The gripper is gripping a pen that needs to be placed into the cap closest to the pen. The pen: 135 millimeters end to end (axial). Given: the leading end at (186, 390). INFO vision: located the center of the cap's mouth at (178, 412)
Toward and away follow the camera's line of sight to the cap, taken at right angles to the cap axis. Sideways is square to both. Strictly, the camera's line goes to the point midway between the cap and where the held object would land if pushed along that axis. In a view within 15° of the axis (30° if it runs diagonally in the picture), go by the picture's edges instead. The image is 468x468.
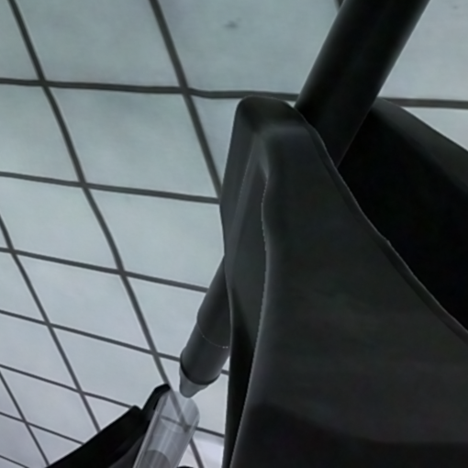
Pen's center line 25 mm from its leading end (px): (209, 346)
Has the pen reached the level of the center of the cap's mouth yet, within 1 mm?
No
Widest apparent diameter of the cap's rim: 43 px
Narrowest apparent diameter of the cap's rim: 36 px
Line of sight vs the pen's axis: 22 deg
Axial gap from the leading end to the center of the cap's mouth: 12 mm
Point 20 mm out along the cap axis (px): (195, 371)
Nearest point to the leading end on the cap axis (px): (188, 389)
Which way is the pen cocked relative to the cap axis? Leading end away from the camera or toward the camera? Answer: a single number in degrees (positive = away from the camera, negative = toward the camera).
6
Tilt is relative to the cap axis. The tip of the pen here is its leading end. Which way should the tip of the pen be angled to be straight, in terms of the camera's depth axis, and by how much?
Toward the camera, 6°
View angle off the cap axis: 26 deg
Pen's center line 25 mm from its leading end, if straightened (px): (211, 333)
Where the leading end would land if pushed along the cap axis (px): (177, 412)
